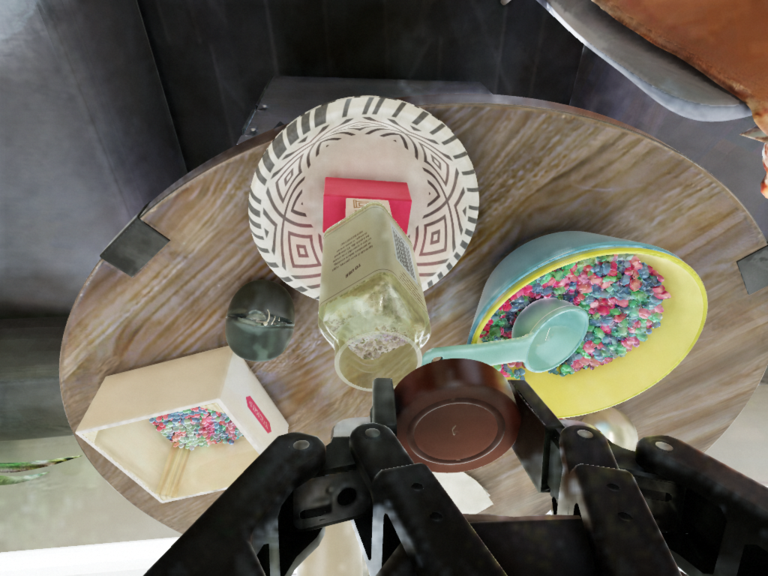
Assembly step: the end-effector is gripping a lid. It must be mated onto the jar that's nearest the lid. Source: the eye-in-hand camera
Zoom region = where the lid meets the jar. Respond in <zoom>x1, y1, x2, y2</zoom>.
<zoom>280, 220, 590, 530</zoom>
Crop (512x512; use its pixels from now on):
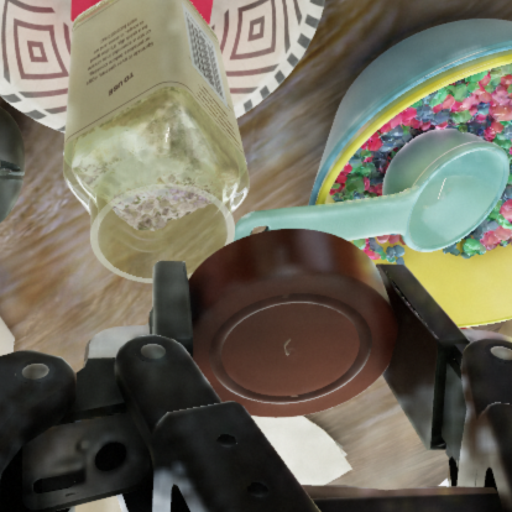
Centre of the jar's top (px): (163, 236)
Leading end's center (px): (280, 305)
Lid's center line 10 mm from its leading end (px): (288, 342)
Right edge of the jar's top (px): (235, 225)
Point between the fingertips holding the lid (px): (273, 302)
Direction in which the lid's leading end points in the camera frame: [-0.03, -0.54, 0.84]
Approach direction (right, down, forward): [-0.07, -0.61, 0.79]

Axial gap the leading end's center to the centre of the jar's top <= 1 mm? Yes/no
No
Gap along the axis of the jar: 34.0 mm
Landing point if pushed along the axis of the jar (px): (255, 196)

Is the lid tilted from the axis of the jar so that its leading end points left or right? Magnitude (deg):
Right, 2°

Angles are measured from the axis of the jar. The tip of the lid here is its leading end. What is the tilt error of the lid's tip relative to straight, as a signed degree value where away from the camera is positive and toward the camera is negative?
+5°

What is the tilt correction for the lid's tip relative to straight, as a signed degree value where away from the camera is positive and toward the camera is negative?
-5°

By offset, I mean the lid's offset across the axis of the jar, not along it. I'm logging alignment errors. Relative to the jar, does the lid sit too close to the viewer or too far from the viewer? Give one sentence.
It sits too close to the viewer.

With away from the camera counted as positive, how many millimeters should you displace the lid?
9.7 mm
